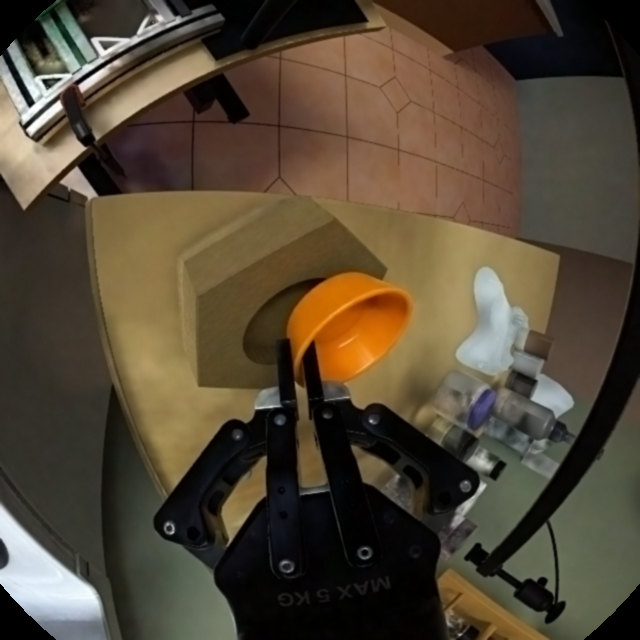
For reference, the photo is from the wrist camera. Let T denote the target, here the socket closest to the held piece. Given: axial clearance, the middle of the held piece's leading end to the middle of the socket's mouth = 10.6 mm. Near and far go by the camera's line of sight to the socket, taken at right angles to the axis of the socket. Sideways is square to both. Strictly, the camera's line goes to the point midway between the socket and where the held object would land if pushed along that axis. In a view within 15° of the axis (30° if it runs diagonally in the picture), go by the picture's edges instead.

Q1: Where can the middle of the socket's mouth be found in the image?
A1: (297, 325)
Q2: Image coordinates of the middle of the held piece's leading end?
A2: (332, 312)
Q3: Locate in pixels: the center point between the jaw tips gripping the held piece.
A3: (295, 348)
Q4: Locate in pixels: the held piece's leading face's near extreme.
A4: (314, 284)
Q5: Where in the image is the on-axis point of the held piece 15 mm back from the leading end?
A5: (345, 330)
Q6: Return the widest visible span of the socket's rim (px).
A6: 118
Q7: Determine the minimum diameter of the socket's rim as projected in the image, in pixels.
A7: 65
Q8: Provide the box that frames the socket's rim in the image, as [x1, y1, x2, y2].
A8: [242, 278, 345, 365]
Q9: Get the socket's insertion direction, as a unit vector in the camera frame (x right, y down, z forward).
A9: [-0.53, -0.67, 0.52]
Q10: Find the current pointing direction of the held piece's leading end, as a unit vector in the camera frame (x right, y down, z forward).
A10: [-0.49, -0.67, 0.56]
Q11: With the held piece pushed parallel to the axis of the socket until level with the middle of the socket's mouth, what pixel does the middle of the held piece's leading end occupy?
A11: (322, 301)
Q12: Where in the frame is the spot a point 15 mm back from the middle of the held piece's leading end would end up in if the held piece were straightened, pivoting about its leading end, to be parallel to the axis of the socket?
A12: (346, 330)
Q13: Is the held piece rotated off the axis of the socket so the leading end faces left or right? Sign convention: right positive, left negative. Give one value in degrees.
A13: 2
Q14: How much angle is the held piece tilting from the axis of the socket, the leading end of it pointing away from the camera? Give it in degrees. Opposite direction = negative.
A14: 3
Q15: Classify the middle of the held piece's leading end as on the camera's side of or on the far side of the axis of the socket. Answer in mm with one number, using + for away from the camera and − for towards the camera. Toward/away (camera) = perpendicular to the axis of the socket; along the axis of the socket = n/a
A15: -4
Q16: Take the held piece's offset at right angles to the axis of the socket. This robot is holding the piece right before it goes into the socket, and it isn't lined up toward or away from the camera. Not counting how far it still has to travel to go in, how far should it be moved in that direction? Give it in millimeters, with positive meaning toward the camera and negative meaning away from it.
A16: -4 mm
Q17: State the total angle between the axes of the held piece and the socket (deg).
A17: 4
